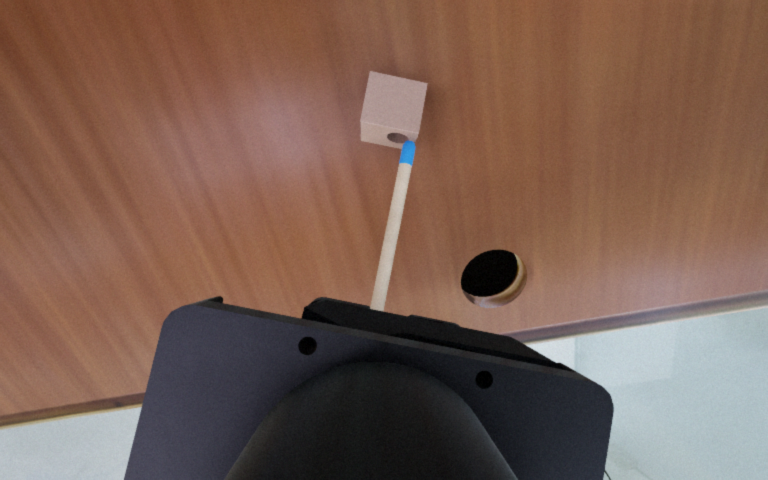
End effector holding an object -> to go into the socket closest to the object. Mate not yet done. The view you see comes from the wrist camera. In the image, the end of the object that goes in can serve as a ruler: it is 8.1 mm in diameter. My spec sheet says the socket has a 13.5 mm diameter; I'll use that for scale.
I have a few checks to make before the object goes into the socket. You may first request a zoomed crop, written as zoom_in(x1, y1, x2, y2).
zoom_in(370, 120, 470, 220)
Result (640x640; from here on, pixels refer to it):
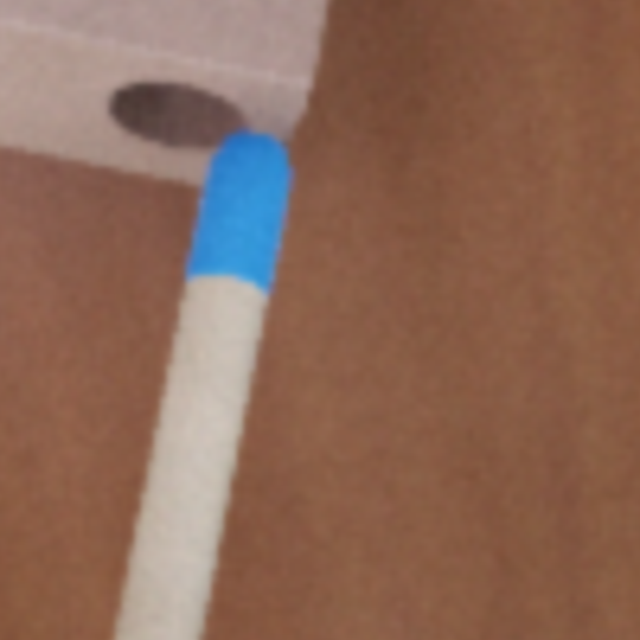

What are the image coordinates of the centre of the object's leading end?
(255, 147)

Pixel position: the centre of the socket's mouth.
(177, 116)

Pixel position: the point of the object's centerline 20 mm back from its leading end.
(215, 347)

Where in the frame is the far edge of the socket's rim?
(173, 147)

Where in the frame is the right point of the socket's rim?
(248, 129)

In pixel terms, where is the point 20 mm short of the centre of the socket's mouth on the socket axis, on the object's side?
(141, 319)

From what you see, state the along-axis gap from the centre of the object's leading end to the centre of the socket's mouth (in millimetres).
1.5

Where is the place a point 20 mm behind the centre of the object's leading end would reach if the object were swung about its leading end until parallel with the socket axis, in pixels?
(219, 349)

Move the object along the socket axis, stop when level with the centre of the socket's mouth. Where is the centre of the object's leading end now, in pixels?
(257, 132)

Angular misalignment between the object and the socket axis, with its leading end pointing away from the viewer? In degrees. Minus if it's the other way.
1

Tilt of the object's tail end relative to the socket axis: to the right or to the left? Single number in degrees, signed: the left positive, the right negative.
1

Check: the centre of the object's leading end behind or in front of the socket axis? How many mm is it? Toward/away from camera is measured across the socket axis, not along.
0.3 mm behind
